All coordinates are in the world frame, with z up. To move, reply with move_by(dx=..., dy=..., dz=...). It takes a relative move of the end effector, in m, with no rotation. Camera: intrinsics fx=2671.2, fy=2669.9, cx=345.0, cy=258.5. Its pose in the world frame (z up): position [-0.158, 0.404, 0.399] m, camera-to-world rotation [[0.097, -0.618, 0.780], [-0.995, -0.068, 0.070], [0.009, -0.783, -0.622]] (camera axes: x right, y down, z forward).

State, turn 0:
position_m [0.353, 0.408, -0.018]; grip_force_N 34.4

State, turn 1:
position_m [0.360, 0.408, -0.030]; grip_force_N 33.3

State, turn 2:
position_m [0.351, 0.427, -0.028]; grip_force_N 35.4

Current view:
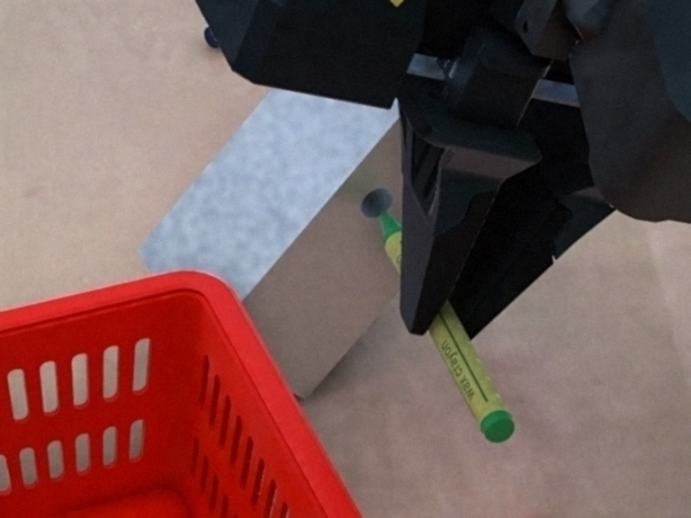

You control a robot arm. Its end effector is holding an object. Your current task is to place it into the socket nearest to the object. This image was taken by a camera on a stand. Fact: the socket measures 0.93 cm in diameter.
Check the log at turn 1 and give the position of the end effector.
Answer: [0.360, 0.408, -0.030]

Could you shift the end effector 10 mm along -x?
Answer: move_by(dx=-0.010, dy=0.000, dz=0.000)
